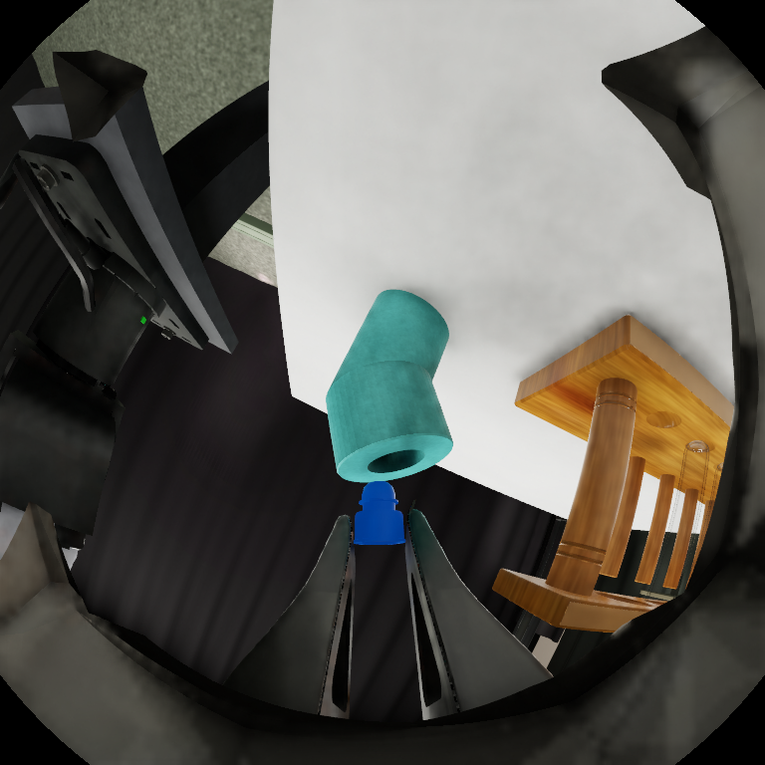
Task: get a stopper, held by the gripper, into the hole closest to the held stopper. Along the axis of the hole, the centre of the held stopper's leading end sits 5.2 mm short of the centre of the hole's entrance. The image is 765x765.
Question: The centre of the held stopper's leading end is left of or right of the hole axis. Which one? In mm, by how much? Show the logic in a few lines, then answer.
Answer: Leading end at [378, 483], hole at [396, 462]
Gap along the axis ≈ 5.2 mm
Pushed straight in, it lands at [375, 469]
Its miss has a component of 22.4 px left
Scale that way ≈ 2.99 px/mm
Offset = 22.4 / 2.99 = 7.5 mm
Final answer: 7.5 mm left
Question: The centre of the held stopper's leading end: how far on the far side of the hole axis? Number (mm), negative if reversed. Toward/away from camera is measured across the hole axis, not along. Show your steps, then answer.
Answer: Leading end at [378, 483], hole at [396, 462]
Gap along the axis ≈ 5.2 mm
Pushed straight in, it lands at [375, 469]
Its miss has a component of 1.7 px away from the camera
Scale that way ≈ 0.94 px/mm
Offset = 1.7 / 0.94 = 1.8 mm
Final answer: 1.8
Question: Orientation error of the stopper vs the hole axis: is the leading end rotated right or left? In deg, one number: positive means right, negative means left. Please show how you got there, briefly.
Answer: Leading end at [378, 483]
20 mm back along its center line: [379, 543]
If it were straight, that would be at [391, 541]
The difference has a component of 12.3 px left
At about 3.18 px/mm, that's 12.3 / 3.18 = 3.9 mm
Its tail end leans asin(3.9 / 20) = 11° that way, so its leading end points right
Final answer: 11
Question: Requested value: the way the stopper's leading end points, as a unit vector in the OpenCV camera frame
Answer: [-0.02, -0.85, 0.53]
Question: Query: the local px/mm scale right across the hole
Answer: 3.0
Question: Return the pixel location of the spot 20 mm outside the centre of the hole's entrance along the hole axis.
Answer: [411, 519]
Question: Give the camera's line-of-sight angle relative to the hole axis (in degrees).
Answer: 71
